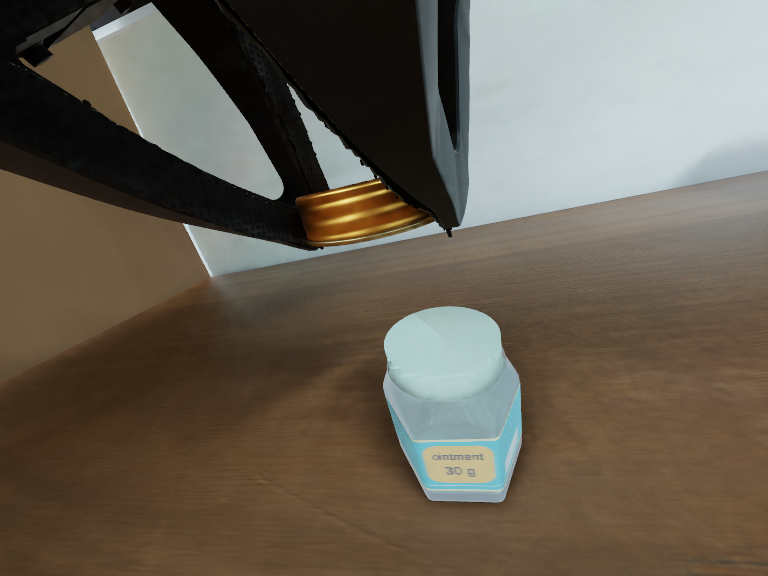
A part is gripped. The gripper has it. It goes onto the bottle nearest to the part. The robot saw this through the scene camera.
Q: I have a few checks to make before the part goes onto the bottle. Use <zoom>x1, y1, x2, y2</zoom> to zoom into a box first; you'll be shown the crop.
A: <zoom>240, 130, 560, 450</zoom>
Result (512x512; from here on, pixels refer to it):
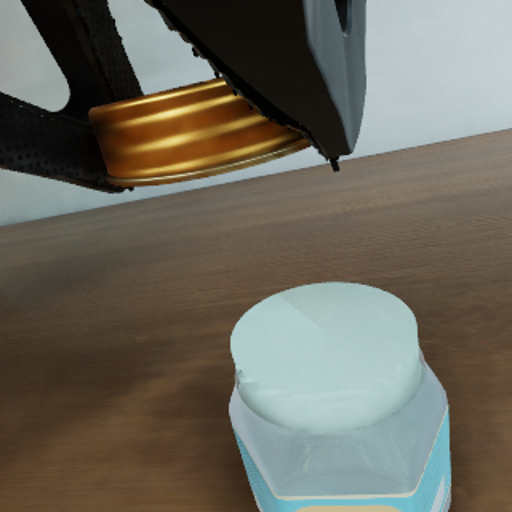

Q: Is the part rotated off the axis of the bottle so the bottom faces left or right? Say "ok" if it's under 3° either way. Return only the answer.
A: ok

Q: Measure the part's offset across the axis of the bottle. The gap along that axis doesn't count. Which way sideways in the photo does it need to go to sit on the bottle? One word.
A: right

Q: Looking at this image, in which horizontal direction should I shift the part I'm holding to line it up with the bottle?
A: To the right.

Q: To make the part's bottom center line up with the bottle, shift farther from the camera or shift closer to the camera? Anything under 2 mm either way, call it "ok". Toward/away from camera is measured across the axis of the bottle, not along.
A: Closer

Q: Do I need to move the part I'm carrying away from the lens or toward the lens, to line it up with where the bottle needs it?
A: I need to move it toward the lens.

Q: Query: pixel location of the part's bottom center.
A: (220, 150)

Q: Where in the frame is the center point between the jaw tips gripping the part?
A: (228, 156)

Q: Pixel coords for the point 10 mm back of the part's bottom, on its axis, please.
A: (206, 91)

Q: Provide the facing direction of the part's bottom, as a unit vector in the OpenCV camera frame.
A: [0.21, 0.90, 0.39]

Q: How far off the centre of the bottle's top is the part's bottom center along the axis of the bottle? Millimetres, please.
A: 34.9 mm

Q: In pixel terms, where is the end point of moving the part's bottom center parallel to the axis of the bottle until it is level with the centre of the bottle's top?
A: (259, 318)
